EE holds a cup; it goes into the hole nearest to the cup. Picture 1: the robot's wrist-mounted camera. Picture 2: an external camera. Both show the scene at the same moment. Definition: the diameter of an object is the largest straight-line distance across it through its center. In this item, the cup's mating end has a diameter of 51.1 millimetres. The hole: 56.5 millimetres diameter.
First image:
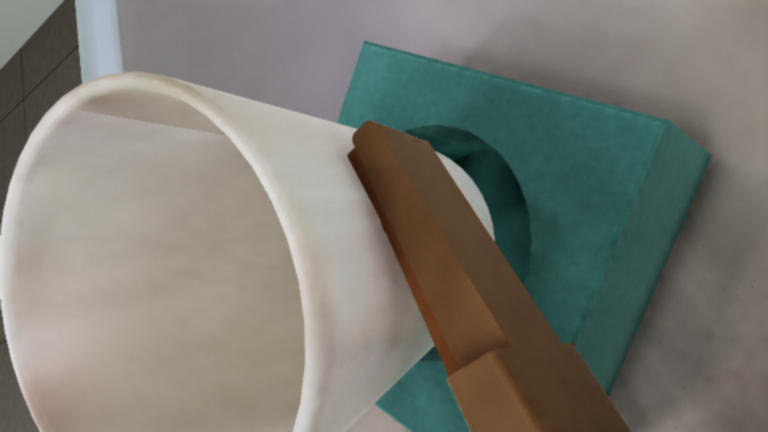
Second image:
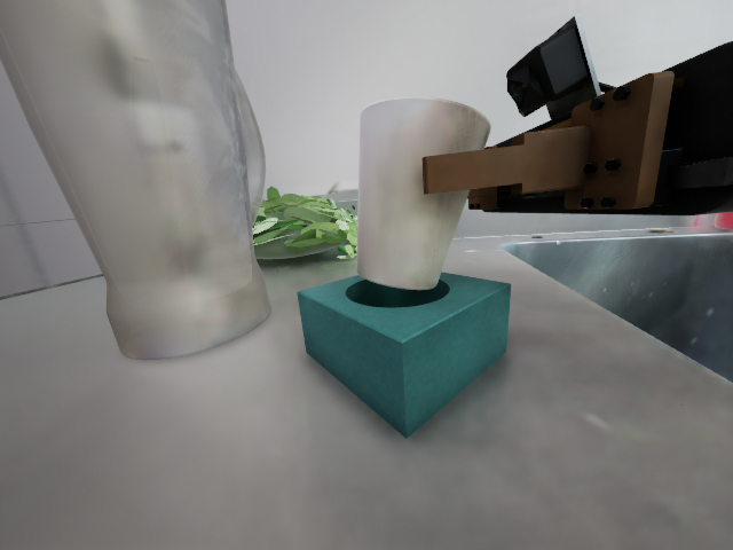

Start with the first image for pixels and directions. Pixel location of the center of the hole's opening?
x=421, y=241
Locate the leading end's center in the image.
x=406, y=240
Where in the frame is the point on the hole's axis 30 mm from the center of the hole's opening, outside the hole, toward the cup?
x=337, y=232
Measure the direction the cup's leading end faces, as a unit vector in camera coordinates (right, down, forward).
[0.51, -0.09, 0.86]
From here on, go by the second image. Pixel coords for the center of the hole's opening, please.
x=396, y=288
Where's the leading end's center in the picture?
x=395, y=277
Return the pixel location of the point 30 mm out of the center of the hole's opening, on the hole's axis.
x=393, y=233
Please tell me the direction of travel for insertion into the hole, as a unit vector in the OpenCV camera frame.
[0.08, 0.96, 0.25]
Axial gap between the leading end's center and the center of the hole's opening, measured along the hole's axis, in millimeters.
5.9 mm
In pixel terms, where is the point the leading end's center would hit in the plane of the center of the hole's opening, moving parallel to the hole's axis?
x=396, y=288
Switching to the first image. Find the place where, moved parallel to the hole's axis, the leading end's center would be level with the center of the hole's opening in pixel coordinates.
x=421, y=241
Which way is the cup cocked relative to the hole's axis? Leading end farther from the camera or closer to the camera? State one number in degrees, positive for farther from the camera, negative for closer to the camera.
8
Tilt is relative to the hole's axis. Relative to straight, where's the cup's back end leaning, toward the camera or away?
It's leaning toward the camera.
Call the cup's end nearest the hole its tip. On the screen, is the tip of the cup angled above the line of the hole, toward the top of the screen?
Yes
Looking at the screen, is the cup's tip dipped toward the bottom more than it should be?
No
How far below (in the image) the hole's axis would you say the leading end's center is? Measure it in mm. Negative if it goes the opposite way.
0.0
